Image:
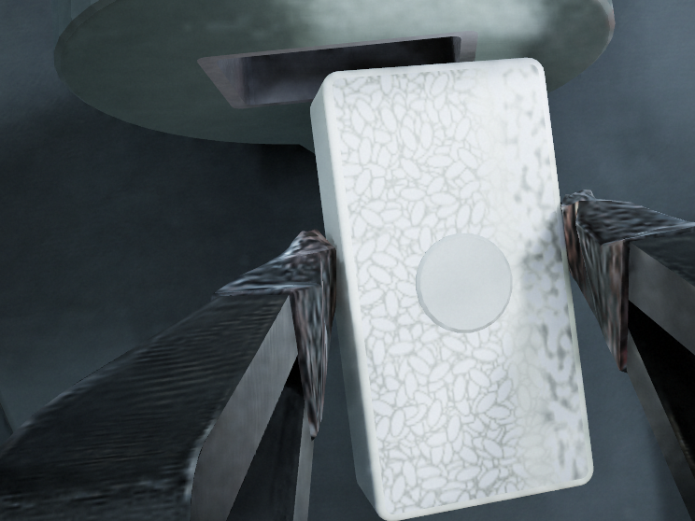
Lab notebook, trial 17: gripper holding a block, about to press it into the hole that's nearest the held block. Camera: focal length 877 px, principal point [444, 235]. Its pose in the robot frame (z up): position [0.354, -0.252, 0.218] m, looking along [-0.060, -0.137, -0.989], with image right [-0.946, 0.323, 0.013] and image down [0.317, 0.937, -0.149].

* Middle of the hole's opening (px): [345, 73]
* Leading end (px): [421, 77]
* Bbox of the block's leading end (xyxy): [309, 54, 542, 98]
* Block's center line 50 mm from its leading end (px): [457, 366]
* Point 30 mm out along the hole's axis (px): [362, 244]
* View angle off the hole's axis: 71°
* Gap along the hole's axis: 2.2 mm
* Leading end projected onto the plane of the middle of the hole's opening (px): [419, 65]
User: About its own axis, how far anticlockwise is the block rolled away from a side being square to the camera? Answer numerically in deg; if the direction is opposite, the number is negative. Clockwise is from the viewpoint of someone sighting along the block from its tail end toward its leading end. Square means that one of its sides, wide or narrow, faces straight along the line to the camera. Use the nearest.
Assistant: -14
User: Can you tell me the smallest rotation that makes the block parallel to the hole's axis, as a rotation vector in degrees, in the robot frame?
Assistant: [8, -2, -1]
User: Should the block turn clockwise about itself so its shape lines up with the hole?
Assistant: No
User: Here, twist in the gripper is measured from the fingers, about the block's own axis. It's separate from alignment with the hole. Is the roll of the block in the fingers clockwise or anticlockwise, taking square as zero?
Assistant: Clockwise
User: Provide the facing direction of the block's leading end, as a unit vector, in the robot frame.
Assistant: [-0.20, -0.97, 0.13]
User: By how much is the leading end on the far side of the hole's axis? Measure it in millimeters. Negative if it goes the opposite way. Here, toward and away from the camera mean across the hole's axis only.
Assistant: -0.6
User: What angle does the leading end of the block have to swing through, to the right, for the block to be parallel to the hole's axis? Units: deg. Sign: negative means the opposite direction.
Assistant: 1
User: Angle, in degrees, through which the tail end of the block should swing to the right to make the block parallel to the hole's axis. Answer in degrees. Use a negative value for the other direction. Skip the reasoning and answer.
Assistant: -1
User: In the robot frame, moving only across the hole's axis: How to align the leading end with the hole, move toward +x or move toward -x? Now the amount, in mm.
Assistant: +x, 12.5 mm
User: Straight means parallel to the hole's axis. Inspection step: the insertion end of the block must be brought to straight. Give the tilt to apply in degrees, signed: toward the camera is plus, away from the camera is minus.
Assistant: -8°
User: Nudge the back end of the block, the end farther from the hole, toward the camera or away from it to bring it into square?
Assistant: Toward the camera
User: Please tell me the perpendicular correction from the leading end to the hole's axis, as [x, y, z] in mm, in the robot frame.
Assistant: [12.5, -2.8, -0.3]
